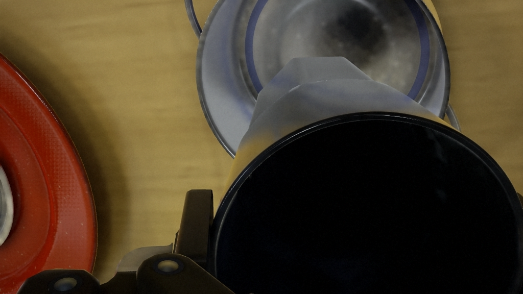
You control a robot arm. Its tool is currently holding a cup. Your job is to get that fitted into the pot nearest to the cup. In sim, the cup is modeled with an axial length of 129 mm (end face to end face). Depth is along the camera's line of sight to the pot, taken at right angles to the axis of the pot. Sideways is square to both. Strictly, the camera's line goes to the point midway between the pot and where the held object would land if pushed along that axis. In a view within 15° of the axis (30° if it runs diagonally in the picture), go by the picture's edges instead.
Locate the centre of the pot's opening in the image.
[316, 84]

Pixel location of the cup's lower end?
[317, 114]

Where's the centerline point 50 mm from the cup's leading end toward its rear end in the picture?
[330, 153]

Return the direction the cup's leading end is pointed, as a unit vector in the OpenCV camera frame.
[0.00, -0.33, 0.94]

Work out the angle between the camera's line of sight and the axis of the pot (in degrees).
20°

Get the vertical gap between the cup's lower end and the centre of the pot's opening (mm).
11 mm

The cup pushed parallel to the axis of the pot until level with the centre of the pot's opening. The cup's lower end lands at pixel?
[321, 106]

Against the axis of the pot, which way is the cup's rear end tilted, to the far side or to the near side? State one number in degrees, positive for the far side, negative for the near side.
-10

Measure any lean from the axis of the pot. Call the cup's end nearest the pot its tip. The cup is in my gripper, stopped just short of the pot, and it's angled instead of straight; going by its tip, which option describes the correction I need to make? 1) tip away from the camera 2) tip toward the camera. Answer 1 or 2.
2

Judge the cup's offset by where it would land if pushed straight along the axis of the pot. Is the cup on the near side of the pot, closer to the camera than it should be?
No

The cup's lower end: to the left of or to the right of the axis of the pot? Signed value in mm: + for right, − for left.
+7

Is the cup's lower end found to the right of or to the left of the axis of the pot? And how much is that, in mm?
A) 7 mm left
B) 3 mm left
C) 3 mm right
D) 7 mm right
D

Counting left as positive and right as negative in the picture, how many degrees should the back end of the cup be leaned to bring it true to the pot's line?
11°

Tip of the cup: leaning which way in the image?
Left
